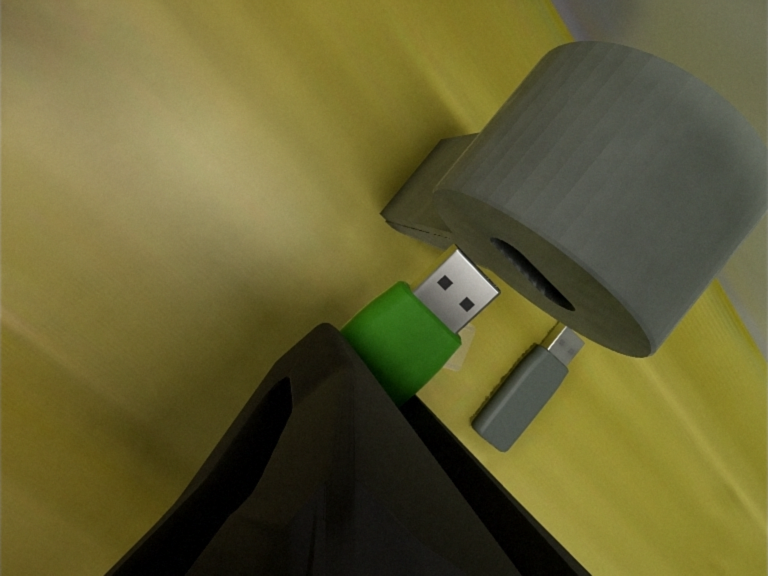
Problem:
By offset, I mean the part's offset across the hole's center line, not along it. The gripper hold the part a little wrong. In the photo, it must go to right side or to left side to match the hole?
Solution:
Right side
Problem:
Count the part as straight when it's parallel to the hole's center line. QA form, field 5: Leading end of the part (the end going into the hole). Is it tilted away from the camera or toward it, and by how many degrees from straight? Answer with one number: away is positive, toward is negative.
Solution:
-11°
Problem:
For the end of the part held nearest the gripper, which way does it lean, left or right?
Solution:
left
